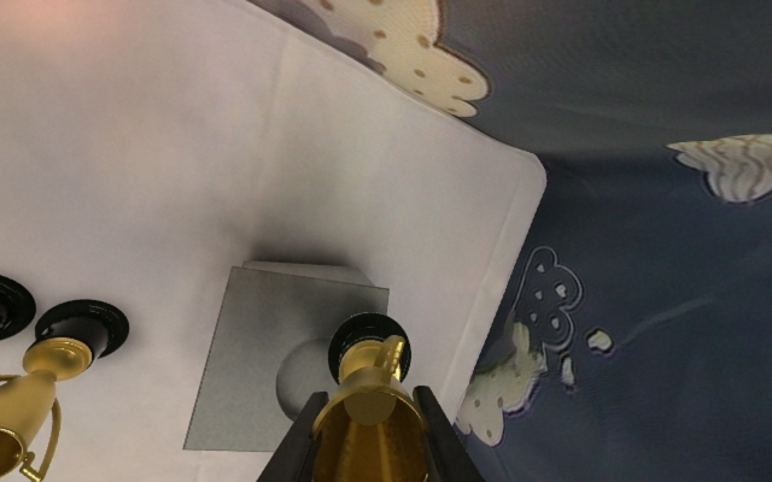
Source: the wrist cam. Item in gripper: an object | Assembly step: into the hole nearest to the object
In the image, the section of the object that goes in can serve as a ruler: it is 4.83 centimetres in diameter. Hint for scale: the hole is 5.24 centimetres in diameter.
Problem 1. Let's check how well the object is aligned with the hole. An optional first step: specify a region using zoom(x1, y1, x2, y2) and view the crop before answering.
zoom(180, 152, 510, 482)
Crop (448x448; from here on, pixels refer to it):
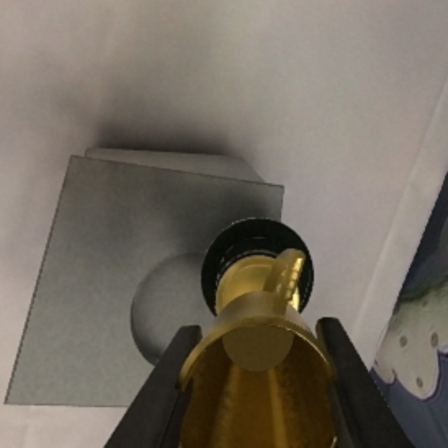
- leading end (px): (257, 275)
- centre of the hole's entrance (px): (190, 309)
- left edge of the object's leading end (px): (200, 274)
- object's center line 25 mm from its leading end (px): (257, 292)
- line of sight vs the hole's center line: 11.8 degrees
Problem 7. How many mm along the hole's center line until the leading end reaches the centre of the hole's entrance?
Hard to tell from nearly end-on: about 6 to 27 mm. A side view would settle it.
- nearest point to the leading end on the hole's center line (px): (191, 322)
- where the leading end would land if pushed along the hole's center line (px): (249, 268)
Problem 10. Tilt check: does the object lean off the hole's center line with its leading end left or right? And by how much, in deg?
10.0 degrees right
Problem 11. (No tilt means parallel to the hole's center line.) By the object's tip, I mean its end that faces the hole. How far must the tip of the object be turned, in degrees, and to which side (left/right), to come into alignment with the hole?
10.0 degrees, left
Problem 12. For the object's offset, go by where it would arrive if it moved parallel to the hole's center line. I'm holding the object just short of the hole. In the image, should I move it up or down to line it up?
down
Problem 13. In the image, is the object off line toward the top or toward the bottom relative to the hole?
Toward the top
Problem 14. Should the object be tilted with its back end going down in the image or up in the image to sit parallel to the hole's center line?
up
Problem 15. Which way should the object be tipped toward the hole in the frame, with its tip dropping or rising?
dropping
